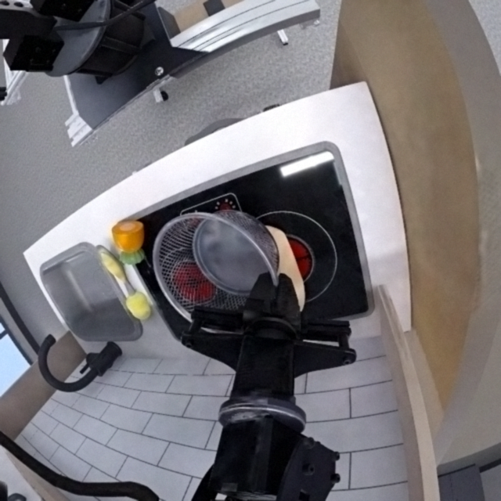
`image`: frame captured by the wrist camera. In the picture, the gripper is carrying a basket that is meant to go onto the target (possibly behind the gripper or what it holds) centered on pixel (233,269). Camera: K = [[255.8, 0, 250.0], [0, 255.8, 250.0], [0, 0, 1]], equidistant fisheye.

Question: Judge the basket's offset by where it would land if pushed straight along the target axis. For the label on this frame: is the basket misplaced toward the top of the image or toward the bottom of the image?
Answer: Top
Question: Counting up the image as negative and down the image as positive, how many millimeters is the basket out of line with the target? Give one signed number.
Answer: -35.2 mm
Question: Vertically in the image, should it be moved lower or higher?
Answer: Lower
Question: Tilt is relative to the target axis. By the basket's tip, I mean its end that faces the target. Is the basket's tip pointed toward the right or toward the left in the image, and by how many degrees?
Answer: Toward the right, 7°
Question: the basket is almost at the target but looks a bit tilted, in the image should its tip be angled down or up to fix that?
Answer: its tip should be angled down.
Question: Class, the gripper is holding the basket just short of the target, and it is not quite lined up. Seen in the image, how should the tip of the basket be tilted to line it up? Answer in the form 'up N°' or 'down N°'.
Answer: down 3°
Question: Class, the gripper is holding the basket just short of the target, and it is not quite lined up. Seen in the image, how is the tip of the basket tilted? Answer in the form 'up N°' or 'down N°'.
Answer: up 3°
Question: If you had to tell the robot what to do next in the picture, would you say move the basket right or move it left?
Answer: I'd say move it left.
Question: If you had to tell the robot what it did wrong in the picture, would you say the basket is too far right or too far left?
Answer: I'd say it's too far right.
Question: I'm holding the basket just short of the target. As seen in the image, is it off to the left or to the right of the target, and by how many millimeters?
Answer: To the right, 12.1 mm
